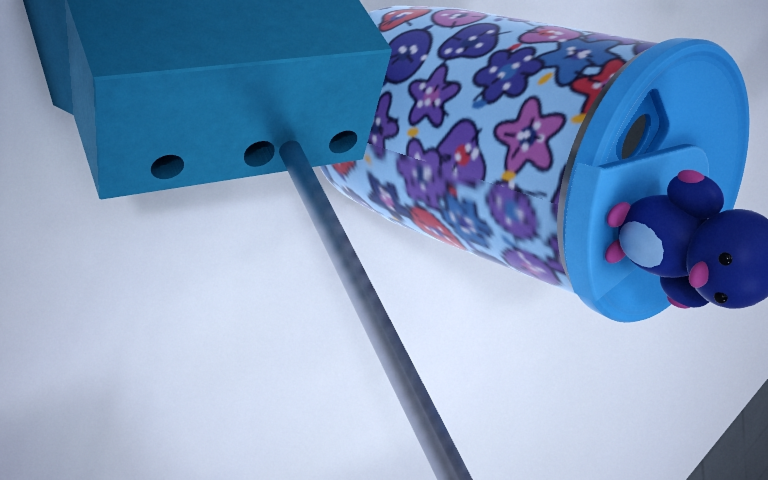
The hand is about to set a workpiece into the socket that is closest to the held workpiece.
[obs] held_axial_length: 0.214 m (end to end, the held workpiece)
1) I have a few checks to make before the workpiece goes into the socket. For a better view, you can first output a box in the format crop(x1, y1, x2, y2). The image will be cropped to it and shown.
crop(200, 90, 340, 230)
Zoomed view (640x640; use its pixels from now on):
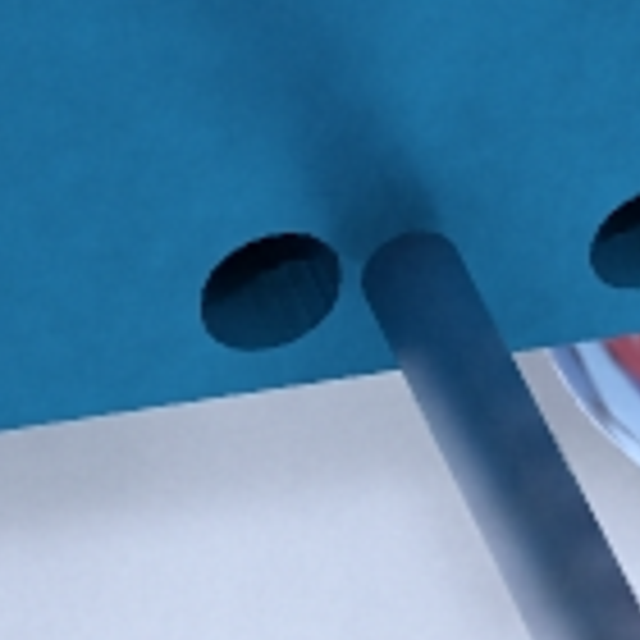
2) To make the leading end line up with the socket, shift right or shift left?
Left
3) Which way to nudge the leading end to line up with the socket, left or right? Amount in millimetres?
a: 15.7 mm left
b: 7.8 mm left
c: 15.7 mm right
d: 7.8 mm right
b
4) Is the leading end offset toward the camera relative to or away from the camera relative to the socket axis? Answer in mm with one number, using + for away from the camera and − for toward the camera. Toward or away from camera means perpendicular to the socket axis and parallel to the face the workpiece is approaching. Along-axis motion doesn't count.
0.0
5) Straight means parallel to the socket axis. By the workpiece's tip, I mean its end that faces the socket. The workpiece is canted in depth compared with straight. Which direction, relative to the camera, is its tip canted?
Away from the camera
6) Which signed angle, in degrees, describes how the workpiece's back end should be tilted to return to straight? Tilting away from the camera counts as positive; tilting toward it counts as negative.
+9°
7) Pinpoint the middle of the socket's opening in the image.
[271, 292]
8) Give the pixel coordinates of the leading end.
[410, 271]
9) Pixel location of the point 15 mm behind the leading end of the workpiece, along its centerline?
[491, 426]
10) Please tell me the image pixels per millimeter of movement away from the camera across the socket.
11.6
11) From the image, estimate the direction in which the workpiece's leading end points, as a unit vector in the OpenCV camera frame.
[-0.38, -0.64, 0.67]
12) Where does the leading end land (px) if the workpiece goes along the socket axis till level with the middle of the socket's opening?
[392, 235]
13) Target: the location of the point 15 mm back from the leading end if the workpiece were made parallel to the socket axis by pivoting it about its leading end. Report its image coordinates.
[501, 453]
